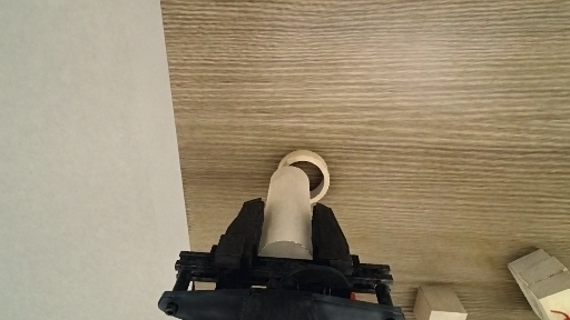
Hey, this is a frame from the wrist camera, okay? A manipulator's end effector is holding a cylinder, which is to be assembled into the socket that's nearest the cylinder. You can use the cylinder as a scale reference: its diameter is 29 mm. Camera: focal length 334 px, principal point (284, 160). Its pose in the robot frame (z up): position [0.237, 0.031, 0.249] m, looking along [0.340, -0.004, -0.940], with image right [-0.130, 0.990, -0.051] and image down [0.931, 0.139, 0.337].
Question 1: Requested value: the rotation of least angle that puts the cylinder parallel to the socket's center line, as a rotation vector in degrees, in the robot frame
[1, -3, 0]
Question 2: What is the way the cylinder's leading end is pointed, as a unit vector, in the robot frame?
[-0.05, -0.02, -1.00]
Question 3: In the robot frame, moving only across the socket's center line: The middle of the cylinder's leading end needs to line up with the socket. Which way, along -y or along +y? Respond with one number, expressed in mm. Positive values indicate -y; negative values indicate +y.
-9.6
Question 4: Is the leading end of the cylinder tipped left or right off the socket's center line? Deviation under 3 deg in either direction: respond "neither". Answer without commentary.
neither
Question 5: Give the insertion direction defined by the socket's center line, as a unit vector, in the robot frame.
[0.00, 0.00, -1.00]
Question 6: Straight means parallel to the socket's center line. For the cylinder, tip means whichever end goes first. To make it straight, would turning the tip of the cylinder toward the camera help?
No
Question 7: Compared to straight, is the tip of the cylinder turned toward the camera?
Yes
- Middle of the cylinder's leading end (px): (289, 183)
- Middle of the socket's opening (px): (302, 181)
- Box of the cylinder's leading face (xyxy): [270, 165, 309, 200]
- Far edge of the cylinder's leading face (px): (289, 200)
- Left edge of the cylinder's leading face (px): (270, 182)
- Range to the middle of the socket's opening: 25.5 cm
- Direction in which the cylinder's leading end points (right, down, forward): [0.04, -0.38, 0.92]
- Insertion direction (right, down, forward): [0.05, -0.34, 0.94]
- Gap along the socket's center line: 5.4 mm
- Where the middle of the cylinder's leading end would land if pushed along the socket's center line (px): (289, 180)
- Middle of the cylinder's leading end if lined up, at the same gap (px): (302, 184)
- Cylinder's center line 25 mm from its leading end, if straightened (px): (288, 198)
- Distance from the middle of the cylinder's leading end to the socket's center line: 9.7 mm
